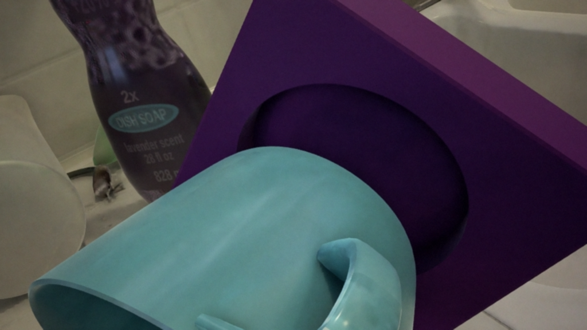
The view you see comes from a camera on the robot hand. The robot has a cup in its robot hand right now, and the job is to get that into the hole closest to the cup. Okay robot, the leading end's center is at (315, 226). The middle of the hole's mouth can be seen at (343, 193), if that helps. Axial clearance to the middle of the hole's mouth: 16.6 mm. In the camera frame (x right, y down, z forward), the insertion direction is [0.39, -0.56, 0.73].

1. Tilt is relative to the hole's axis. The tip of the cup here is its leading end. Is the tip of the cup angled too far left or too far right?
Too far right
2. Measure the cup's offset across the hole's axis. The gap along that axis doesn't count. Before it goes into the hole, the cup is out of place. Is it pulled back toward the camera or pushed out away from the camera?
Pushed out
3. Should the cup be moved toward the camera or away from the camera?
toward the camera
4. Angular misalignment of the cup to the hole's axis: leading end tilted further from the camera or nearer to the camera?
nearer
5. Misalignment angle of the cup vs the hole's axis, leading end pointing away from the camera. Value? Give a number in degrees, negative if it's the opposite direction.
-9
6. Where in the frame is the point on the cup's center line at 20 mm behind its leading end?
(283, 274)
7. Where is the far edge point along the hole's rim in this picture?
(306, 260)
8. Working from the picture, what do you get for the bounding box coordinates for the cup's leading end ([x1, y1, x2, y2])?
[227, 143, 414, 295]
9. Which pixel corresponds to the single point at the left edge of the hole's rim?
(239, 136)
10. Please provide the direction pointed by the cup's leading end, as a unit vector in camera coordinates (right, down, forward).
[0.48, -0.63, 0.61]
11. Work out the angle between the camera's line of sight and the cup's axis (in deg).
57
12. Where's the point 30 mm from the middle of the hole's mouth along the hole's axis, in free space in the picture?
(310, 255)
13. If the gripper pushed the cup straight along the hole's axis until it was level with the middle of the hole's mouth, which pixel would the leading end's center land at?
(333, 194)
